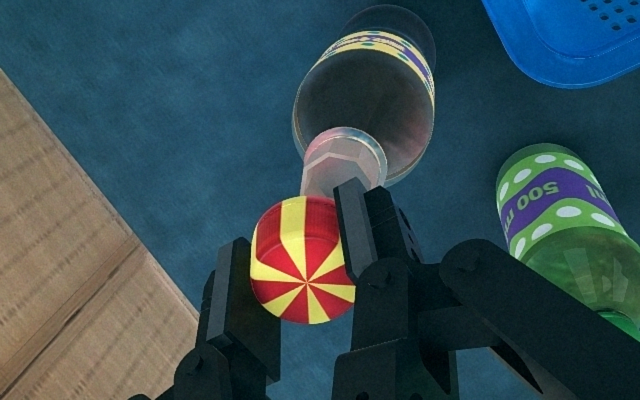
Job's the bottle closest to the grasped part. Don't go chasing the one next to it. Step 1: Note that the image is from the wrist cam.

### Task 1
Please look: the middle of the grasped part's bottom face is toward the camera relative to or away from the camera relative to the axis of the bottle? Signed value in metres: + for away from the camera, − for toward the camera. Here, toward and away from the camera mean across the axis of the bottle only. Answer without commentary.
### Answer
0.0028
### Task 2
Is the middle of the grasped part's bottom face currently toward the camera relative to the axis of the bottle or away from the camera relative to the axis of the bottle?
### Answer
Away
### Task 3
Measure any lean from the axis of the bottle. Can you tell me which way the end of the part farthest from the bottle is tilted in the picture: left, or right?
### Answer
Right
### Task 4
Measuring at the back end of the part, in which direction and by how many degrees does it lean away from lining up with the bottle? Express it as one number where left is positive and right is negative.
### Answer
-10°
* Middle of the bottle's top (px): (337, 188)
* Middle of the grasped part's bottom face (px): (308, 244)
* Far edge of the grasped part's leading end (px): (292, 287)
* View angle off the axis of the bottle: 25°
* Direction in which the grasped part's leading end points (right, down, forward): [0.02, -0.48, 0.88]
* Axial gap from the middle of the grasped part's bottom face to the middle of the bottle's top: 0.0351 m
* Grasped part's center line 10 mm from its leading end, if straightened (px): (302, 262)
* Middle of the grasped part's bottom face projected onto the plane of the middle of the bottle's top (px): (328, 193)
